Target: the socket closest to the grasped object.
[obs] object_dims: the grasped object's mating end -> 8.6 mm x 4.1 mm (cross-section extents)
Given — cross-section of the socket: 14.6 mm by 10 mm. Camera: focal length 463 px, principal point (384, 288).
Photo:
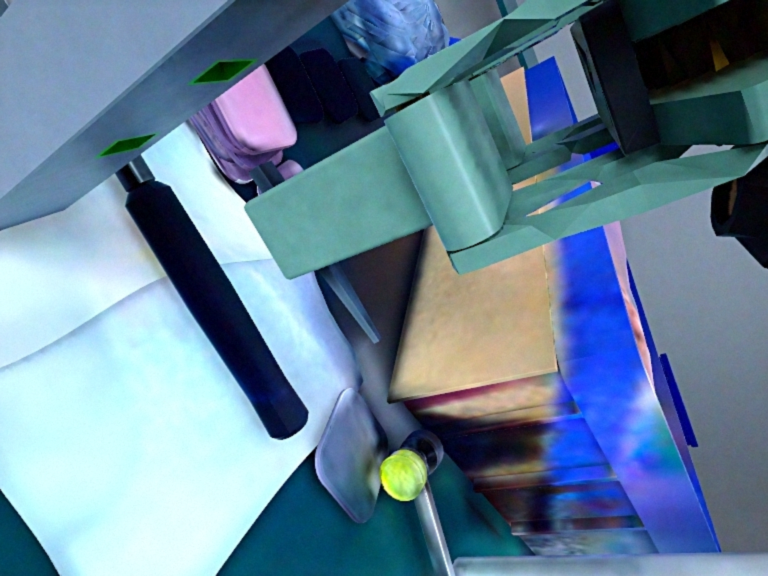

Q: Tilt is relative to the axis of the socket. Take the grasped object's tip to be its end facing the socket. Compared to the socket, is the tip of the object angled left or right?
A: Left.
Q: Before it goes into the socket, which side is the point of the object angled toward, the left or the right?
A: It's angled toward the left.
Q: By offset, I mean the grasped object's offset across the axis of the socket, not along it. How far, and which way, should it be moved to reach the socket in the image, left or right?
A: 4 mm right
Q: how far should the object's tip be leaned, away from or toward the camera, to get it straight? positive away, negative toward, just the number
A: -2°
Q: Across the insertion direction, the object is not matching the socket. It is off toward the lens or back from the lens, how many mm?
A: Back from the lens, 3 mm.
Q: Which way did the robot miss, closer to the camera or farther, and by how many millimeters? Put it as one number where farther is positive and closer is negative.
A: +3 mm
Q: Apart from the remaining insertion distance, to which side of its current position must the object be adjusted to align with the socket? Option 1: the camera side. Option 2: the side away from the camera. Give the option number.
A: 1
